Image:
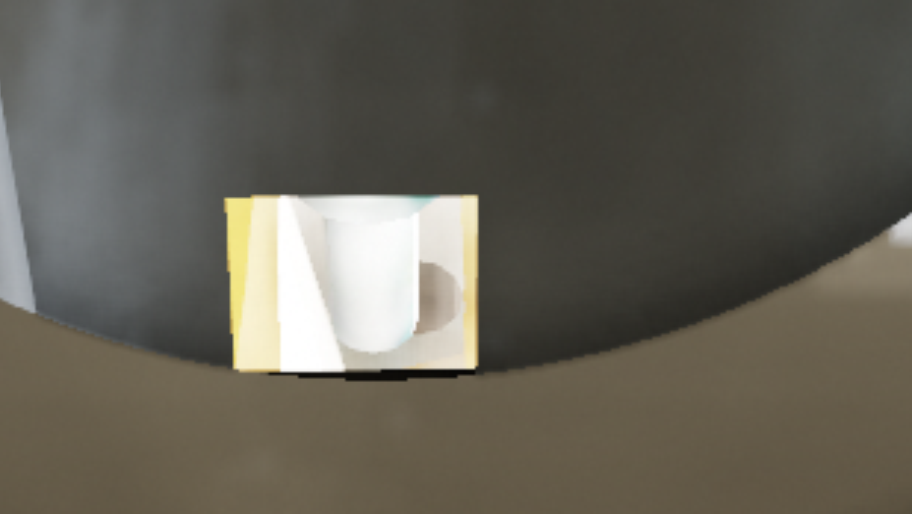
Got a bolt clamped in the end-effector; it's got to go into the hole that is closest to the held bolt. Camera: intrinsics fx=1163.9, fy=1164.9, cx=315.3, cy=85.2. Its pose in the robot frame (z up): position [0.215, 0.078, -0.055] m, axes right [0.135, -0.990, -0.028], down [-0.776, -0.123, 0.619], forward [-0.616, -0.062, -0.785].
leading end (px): (373, 318)
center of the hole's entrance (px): (414, 296)
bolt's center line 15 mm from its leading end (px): (370, 229)
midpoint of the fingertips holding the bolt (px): (366, 101)
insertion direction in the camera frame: [0.07, 0.78, 0.62]
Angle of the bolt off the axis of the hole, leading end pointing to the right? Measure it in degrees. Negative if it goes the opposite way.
-1
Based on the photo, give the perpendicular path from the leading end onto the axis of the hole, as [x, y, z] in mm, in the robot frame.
[1.1, -5.1, -5.3]
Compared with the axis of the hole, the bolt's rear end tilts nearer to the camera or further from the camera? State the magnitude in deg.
further, 2 deg
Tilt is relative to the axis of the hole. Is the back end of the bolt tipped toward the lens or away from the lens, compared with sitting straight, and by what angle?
Away from the lens, 2°
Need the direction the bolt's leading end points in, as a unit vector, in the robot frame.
[-0.98, -0.19, 0.04]
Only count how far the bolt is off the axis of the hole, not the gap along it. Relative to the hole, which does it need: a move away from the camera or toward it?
away
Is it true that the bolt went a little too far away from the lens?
No
